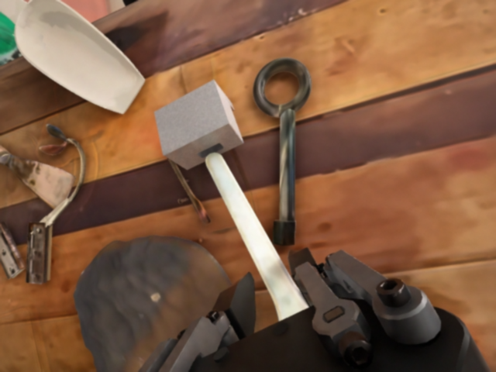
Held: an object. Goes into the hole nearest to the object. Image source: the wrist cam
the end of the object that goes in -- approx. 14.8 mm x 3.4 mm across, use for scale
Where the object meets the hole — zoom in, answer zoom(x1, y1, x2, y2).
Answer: zoom(150, 110, 270, 230)
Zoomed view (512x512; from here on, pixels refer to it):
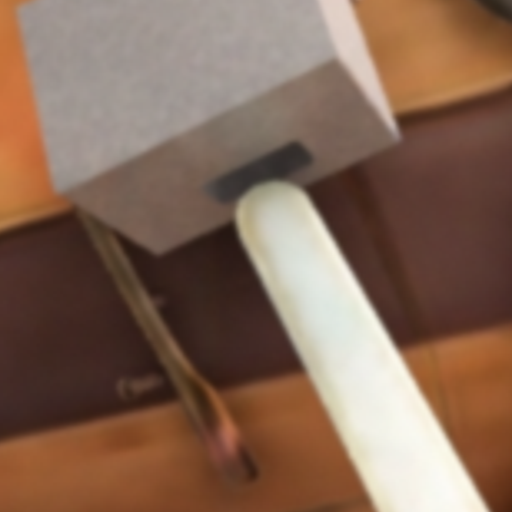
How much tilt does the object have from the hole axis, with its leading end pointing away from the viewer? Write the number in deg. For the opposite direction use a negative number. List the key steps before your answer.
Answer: If it were straight, the object would be seen about 58° from end-on
It's seen about 67° from end-on
Its tail end leans 67 - 58 = 9° away from the viewer, so its leading end points toward the viewer
Answer: -9
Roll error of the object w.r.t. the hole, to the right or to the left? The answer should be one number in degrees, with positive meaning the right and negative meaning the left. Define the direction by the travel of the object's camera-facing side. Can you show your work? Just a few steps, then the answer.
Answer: Across its leading end, its midline runs from [236, 198] to [280, 177]
Matched to the hole, that would run from [238, 200] to [278, 174]
So it's rolled about 19° to the right
Answer: 19
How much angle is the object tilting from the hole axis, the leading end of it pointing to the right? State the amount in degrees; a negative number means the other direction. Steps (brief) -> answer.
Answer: Leading end at [258, 187]
50 mm back along its center line: [389, 428]
If it were straight, that would be at [334, 441]
The difference has a component of 57.5 px to the right
At about 6.03 px/mm, that's 57.5 / 6.03 = 9.5 mm
Its tail end leans asin(9.5 / 50) = 11° that way, so its leading end points to the left
Answer: -11
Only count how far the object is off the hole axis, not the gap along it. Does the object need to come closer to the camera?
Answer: No.
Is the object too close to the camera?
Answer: Yes.
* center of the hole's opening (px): [258, 173]
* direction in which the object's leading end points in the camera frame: [-0.48, -0.85, 0.20]
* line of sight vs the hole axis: 57 degrees
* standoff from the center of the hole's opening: 4.3 mm
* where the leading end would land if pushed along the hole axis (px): [252, 168]
